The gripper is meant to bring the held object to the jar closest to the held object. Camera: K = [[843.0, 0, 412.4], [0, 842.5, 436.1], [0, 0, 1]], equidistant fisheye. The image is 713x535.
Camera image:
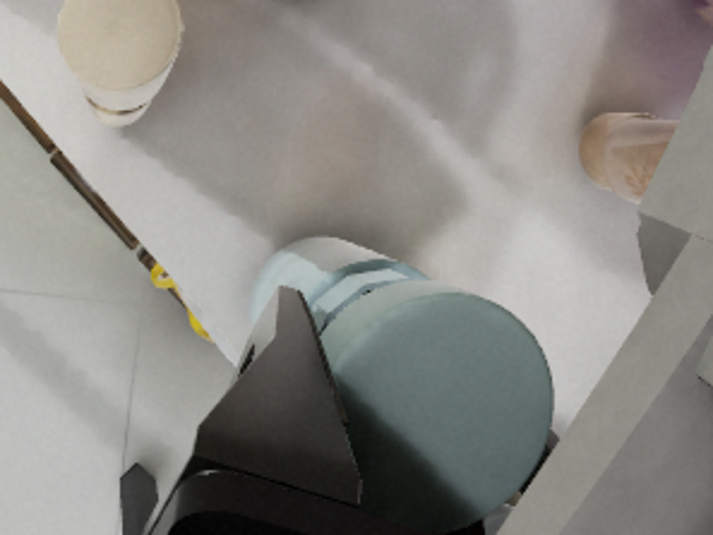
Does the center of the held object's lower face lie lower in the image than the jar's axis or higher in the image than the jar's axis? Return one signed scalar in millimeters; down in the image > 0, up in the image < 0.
-0.5
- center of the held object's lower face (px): (412, 394)
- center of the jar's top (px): (394, 363)
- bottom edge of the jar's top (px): (395, 445)
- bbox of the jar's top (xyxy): [312, 279, 473, 445]
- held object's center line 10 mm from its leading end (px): (431, 410)
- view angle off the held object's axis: 26°
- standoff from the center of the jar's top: 23.2 mm
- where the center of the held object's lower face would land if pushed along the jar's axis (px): (373, 363)
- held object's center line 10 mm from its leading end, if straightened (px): (431, 410)
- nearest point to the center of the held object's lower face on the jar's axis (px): (435, 394)
